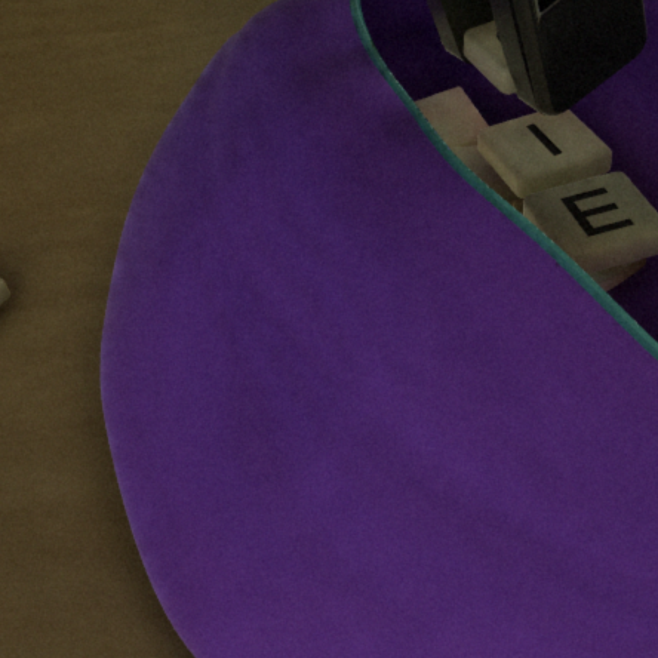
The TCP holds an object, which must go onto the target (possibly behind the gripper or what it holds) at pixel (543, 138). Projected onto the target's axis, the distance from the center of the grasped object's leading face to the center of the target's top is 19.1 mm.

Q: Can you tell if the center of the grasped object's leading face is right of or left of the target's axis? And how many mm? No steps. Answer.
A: 3 mm left
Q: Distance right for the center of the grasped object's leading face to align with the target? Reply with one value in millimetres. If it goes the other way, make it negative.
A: 3
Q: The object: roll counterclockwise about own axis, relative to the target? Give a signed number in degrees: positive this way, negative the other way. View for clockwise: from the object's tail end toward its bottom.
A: 0
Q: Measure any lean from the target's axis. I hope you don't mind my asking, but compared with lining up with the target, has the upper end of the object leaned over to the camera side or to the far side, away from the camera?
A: Far side
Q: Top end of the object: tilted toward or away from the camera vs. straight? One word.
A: away
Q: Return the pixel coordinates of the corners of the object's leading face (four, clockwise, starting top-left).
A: x=454, y=48, x=552, y=24, x=608, y=71, x=503, y=97
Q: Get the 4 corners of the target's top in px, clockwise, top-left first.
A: x=474, y=128, x=564, y=100, x=616, y=149, x=520, y=180
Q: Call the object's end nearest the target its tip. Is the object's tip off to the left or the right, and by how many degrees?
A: The left, 3°
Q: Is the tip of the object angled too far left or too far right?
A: Too far left
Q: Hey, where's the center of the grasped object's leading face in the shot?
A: x=529, y=59
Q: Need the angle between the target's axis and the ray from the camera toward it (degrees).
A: 56
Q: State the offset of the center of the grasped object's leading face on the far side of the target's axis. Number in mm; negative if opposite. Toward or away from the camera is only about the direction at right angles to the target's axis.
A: -5
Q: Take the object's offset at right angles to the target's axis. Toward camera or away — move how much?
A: 5 mm away from the camera.
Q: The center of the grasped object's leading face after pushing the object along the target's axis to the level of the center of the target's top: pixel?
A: x=527, y=154
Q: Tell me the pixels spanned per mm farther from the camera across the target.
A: 3.1
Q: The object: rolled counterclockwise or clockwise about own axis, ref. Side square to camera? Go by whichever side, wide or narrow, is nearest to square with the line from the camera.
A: counterclockwise
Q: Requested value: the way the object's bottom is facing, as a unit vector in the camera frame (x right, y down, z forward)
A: [0.08, 0.73, 0.68]
